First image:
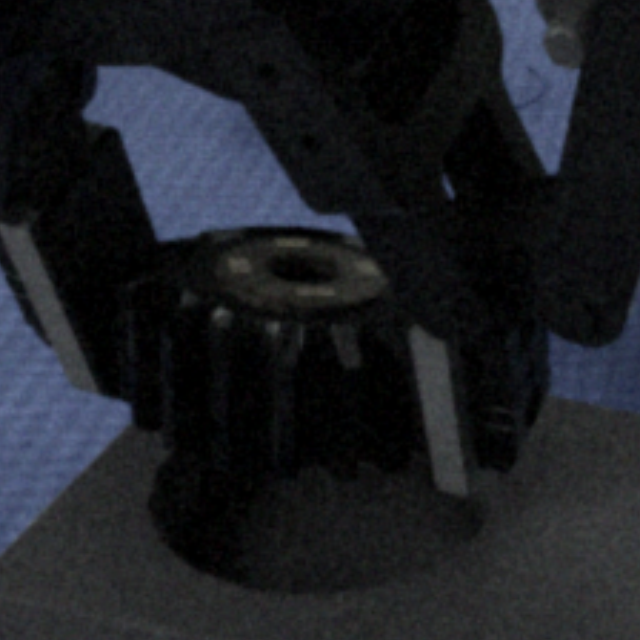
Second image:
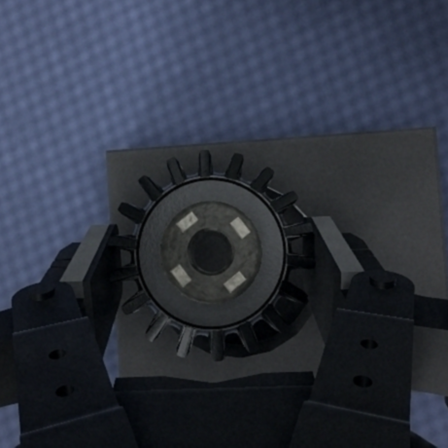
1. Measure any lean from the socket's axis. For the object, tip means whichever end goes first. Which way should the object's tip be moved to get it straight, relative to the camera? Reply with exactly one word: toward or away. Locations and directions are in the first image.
away

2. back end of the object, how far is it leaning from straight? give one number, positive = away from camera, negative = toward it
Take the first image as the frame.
+6°

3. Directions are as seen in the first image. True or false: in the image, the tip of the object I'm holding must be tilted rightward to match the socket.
True

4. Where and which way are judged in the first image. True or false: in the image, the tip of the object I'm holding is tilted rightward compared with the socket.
False

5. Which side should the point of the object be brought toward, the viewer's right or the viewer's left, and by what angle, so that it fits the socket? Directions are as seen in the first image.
The viewer's right, 7°

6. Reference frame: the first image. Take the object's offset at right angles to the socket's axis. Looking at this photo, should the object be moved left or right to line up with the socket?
It should be moved right.

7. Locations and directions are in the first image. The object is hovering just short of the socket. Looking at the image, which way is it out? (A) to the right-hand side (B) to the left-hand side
B

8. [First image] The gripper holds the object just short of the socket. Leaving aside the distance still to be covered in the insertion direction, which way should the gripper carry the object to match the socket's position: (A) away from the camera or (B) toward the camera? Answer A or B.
B

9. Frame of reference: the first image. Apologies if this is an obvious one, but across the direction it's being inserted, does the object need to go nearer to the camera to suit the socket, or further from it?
nearer
